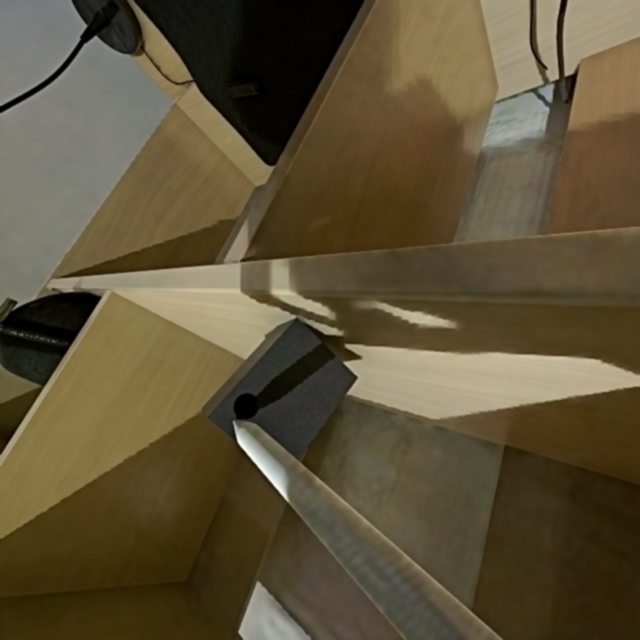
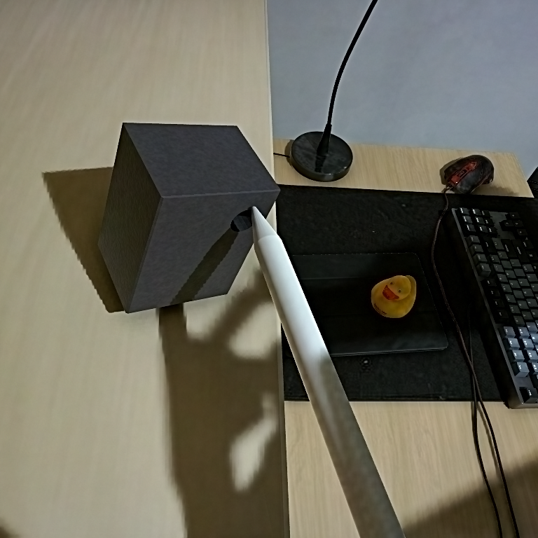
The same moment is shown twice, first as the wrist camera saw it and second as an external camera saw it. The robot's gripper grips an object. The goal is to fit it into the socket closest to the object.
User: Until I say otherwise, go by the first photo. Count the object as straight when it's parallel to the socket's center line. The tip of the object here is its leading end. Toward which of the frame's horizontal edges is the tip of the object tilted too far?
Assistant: Toward the top edge
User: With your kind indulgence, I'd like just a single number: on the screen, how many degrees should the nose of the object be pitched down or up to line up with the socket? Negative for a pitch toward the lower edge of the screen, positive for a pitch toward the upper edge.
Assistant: -9.0°
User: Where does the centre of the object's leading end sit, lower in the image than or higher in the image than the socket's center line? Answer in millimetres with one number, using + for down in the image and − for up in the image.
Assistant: 5.5
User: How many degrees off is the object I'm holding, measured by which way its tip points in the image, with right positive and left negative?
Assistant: -8.3°
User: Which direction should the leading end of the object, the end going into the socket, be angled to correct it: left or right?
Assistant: right
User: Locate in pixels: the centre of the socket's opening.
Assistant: (246, 406)
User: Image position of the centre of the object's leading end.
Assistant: (235, 421)
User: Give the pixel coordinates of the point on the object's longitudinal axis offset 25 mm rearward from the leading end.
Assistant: (256, 443)
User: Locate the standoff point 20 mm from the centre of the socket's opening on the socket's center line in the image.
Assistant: (257, 412)
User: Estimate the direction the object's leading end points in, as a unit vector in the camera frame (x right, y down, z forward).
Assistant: [-0.52, -0.03, 0.85]
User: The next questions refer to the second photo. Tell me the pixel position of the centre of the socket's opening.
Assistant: (244, 220)
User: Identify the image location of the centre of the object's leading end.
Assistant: (253, 207)
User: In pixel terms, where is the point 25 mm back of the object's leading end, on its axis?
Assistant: (275, 264)
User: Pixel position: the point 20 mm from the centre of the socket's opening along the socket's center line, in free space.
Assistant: (272, 265)
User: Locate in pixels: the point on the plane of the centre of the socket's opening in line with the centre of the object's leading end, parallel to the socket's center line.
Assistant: (251, 205)
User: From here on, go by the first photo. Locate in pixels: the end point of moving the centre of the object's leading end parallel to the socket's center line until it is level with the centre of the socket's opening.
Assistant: (234, 420)
